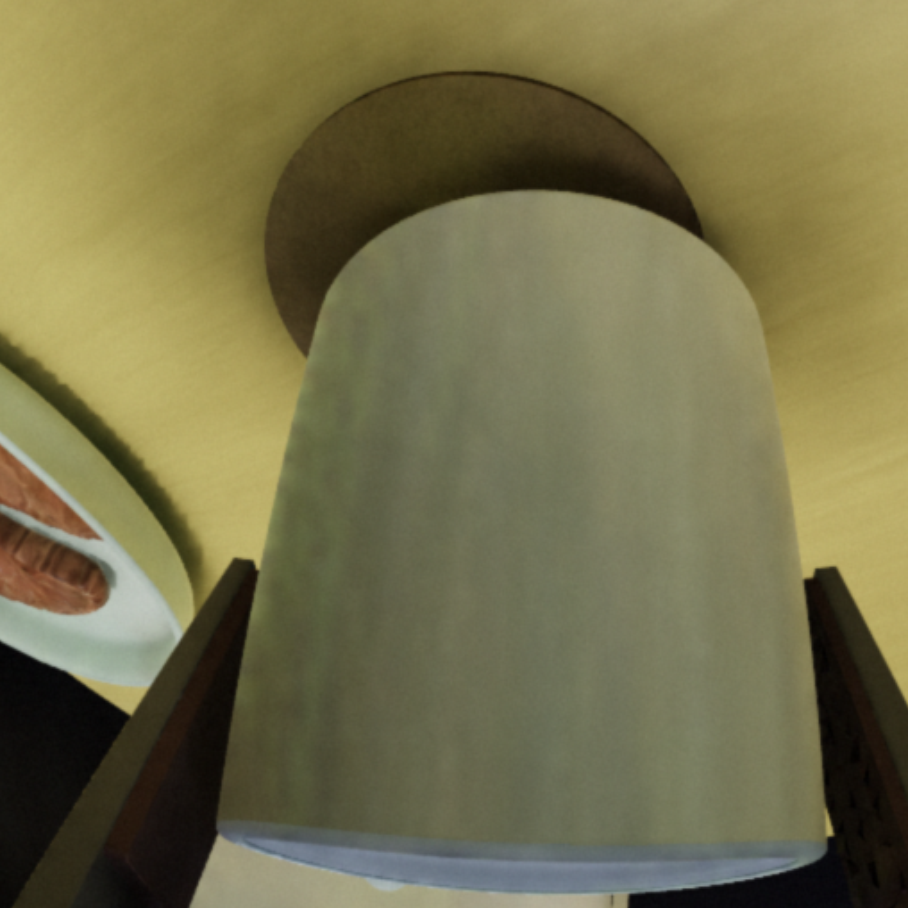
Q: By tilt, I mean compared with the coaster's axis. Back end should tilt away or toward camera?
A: toward

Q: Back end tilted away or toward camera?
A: away

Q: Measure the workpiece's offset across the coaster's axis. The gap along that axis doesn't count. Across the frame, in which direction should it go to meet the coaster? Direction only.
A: left

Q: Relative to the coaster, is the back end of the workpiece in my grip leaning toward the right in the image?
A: Yes

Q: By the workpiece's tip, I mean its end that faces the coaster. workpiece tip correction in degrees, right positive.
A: 4

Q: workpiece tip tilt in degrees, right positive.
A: -4
